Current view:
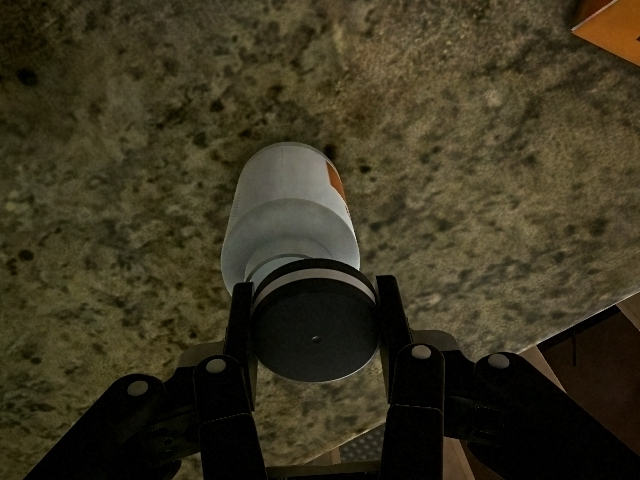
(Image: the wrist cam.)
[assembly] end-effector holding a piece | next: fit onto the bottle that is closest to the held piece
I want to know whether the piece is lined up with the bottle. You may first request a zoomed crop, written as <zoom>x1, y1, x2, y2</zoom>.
<zoom>180, 230, 430, 480</zoom>
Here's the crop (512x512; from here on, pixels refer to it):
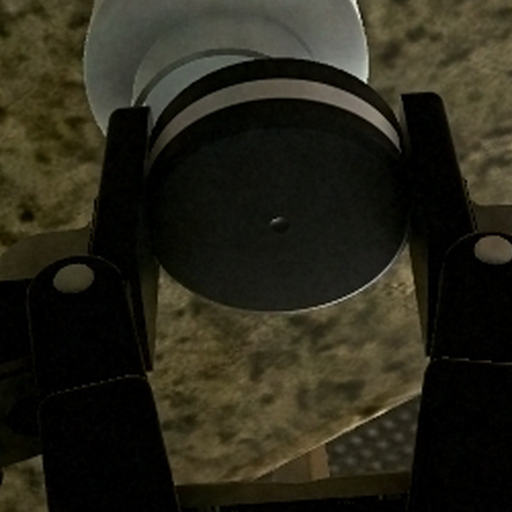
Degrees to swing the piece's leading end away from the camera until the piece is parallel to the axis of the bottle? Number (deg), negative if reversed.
+10.9
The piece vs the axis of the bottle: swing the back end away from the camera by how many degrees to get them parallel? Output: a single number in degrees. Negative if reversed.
-10.9
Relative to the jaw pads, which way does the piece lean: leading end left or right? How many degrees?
Left, 0.3°
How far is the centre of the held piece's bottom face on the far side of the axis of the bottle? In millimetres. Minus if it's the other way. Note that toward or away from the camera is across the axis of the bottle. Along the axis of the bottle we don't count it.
+0.3
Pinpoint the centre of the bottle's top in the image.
[227, 137]
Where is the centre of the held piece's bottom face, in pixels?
[276, 158]
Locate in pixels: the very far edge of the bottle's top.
[232, 221]
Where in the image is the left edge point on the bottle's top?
[127, 142]
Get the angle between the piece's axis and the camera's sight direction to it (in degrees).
41.8°
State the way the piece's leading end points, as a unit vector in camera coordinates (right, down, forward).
[-0.04, -0.58, 0.82]
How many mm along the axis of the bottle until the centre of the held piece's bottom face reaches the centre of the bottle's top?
6.6 mm
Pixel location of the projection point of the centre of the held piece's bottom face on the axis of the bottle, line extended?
[227, 159]
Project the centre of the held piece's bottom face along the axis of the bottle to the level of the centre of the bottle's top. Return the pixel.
[274, 136]
